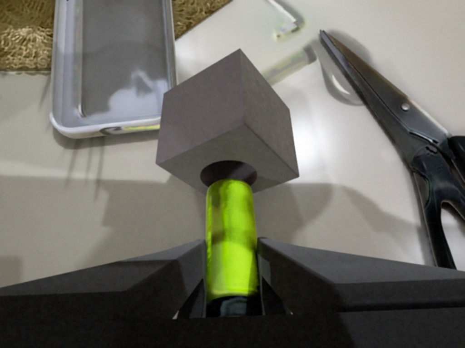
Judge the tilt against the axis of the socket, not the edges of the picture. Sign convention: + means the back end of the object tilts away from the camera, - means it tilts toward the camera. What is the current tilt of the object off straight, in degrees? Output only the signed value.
-6
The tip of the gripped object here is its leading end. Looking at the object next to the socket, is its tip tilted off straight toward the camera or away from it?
Its tip is tilted off away from the camera.
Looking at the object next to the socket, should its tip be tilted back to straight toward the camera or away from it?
Its tip should be tilted back toward the camera.
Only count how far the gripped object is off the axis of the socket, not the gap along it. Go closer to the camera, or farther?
Closer.
